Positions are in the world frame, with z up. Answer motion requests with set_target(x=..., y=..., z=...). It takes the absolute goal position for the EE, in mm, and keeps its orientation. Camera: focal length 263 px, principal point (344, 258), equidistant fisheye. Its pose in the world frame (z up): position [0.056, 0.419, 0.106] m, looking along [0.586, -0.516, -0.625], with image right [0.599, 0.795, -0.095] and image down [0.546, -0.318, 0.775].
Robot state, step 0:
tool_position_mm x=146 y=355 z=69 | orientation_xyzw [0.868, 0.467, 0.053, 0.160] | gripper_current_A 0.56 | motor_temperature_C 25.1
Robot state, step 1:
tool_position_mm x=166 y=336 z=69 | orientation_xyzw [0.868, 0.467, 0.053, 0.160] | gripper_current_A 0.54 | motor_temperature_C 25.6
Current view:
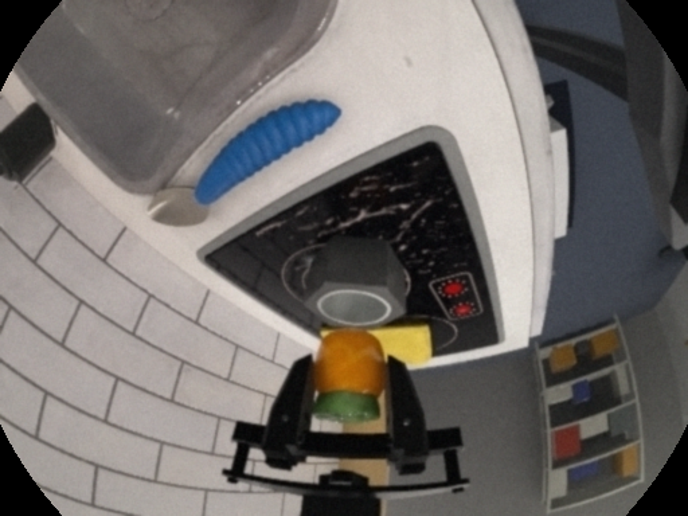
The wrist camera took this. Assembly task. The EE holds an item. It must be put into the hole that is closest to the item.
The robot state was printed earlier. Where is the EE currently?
x=166 y=336 z=69
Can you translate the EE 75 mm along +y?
set_target(x=166, y=411, z=69)
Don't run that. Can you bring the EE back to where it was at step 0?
set_target(x=146, y=355, z=69)
